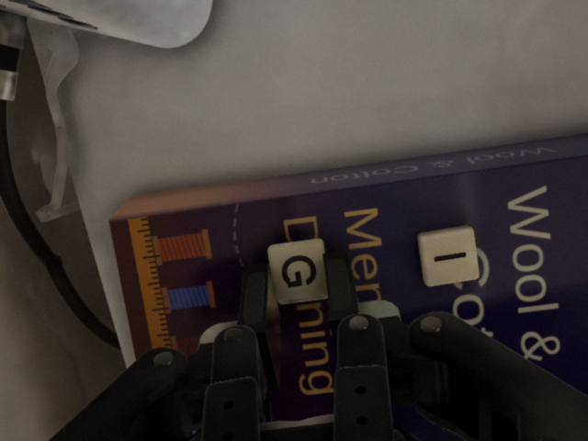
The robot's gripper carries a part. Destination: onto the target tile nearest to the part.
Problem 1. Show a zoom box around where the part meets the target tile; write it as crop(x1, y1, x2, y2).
crop(220, 180, 350, 310)
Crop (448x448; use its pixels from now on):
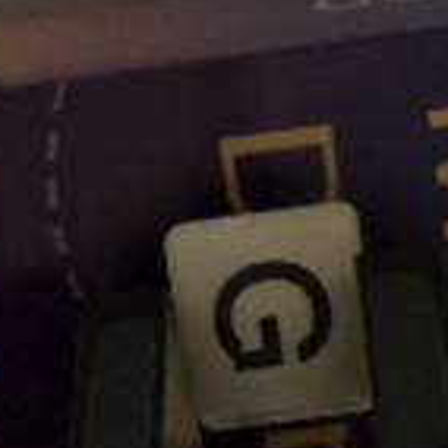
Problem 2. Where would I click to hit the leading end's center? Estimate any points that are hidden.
(273, 307)
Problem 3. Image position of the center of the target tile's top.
(278, 334)
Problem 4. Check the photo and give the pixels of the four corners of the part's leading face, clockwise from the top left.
(165, 225), (355, 199), (381, 389), (192, 414)
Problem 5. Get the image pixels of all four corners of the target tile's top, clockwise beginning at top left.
(172, 255), (358, 229), (384, 411), (200, 436)
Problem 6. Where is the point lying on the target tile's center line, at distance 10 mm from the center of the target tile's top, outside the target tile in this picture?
(276, 360)
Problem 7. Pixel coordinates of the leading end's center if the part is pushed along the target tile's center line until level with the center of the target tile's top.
(275, 293)
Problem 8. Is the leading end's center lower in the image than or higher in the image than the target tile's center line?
Higher
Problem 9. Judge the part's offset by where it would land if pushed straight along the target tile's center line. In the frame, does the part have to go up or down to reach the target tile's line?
It has to go down in the frame.
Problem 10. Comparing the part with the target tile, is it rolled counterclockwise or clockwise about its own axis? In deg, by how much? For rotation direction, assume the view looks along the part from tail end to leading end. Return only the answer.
0°
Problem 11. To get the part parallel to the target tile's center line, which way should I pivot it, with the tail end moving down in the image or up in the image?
Down
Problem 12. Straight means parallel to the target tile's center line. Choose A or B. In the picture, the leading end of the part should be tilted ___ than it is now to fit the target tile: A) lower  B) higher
B
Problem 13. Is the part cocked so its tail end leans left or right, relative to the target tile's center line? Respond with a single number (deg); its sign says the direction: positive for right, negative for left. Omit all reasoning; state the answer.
0
